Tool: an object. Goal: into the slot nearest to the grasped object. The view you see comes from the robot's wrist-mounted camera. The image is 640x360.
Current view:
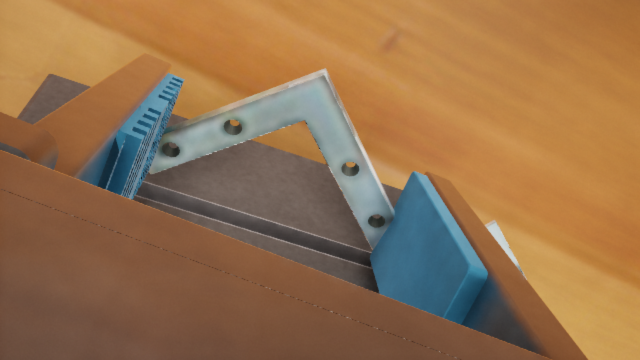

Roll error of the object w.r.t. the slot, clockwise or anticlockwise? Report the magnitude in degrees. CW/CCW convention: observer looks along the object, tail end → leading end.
Clockwise, 1°
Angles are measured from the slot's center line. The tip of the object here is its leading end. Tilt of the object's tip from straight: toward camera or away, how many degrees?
Toward, 2°
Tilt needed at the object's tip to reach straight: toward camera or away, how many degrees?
Away, 2°
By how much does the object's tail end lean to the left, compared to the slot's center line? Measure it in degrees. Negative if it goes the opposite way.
0
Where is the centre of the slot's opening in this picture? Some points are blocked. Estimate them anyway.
x=260, y=225
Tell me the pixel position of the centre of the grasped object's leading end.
x=264, y=211
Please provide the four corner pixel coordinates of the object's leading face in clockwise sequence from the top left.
x=147, y=168, x=377, y=246, x=377, y=252, x=145, y=173
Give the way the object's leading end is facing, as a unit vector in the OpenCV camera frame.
[-0.35, 0.74, 0.57]
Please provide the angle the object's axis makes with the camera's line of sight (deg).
51°
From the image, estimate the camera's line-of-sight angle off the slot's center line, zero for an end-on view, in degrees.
48°
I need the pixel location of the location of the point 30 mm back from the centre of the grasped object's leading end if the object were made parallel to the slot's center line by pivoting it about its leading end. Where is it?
x=313, y=95
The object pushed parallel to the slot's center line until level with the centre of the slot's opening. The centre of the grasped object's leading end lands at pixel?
x=258, y=225
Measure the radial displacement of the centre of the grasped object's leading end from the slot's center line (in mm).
0.3 mm
